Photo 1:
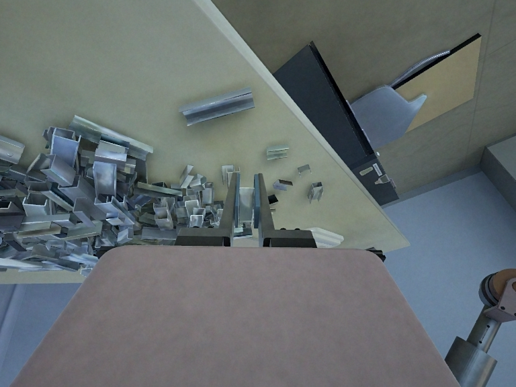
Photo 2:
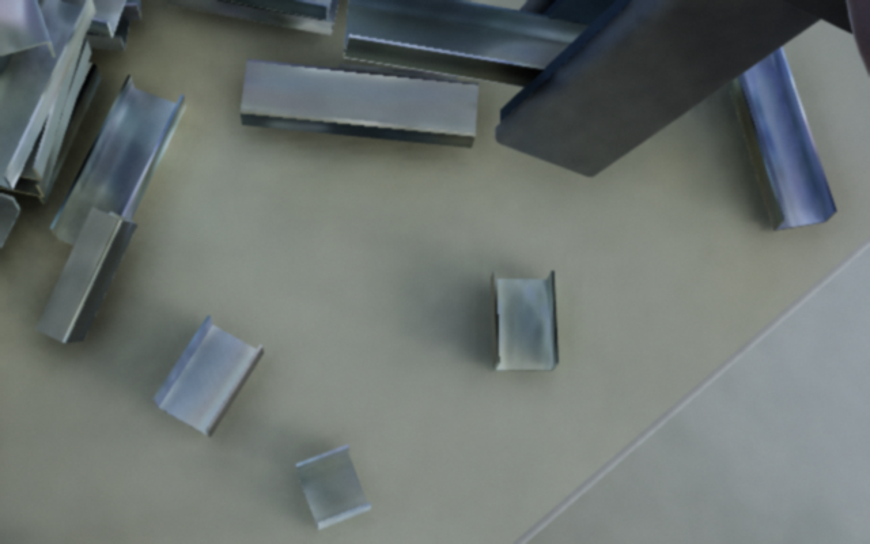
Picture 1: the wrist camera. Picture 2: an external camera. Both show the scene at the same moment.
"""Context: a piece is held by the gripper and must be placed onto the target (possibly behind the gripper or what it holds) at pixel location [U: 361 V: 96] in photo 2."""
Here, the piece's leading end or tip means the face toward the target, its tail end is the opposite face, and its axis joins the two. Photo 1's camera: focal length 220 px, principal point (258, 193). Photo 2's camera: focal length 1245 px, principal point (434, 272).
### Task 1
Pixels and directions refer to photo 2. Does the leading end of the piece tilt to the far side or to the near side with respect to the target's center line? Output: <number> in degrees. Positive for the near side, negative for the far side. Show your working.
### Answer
Leading end at (483, 54)
10 mm back along its center line: (497, 19)
If it were straight, that would be at (490, 26)
The difference has a component of 9.1 px to the far side
At about 5.0 px/mm, that's 9.1 / 5.0 = 1.8 mm
Its tail end leans asin(1.8 / 10) = 10° that way, so its leading end points to the near side
=> +10
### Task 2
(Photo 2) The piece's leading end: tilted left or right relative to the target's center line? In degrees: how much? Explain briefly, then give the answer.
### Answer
Leading end at (483, 54)
10 mm back along its center line: (497, 19)
If it were straight, that would be at (490, 26)
The difference has a component of 6.1 px right
At about 5.74 px/mm, that's 6.1 / 5.74 = 1.1 mm
Its tail end leans asin(1.1 / 10) = 6° that way, so its leading end points left
=> 6° left
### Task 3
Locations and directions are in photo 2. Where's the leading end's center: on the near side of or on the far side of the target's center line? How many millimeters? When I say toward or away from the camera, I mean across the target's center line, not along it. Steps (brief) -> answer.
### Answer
Photo 2: leading end at (483, 54), target at (361, 96)
Photo 1: leading end at (246, 205), target at (233, 186)
Let g be the gap along the axis, d the offset away from photo 2's camera, and s the offset to the right in photo 2
s ≈ 22.0 mm
In photo 2 it looks 9.3 mm out along the axis: 0.46 g + 0.88 d - 0.08 s = 9.3
In photo 1 it looks 18.4 mm out along the axis: 0.85 g - 0.08 d - 0.52 s = 18.4
Solving: g = 34.6 mm, d = -5.5 mm
=> 5.5 mm to the near side
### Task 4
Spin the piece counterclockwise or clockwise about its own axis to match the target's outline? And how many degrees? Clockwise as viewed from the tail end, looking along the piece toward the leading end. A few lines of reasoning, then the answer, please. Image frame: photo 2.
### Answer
Across its leading end, its midline runs from (345, 31) to (615, 76)
Matched to the target, that would run from (345, 30) to (615, 78)
So it's rolled about 1° counterclockwise
=> 1° clockwise
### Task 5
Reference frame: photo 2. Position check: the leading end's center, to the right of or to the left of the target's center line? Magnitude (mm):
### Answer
22.0 mm right
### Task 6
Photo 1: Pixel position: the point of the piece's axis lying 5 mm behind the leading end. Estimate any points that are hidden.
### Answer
(246, 210)
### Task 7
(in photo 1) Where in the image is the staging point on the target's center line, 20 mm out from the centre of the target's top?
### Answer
(236, 203)
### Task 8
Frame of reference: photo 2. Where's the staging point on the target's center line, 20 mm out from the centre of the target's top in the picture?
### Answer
(364, 48)
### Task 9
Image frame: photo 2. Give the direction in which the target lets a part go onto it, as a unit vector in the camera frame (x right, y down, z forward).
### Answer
[-0.09, 0.33, 0.94]
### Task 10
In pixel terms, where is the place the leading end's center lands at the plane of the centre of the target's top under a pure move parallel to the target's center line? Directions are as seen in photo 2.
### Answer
(462, 137)
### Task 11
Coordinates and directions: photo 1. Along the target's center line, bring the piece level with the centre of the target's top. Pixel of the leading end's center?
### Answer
(240, 173)
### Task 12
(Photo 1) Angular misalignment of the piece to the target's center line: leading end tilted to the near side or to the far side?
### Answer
Far side
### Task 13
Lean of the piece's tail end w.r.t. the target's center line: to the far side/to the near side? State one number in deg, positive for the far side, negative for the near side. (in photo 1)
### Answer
-8
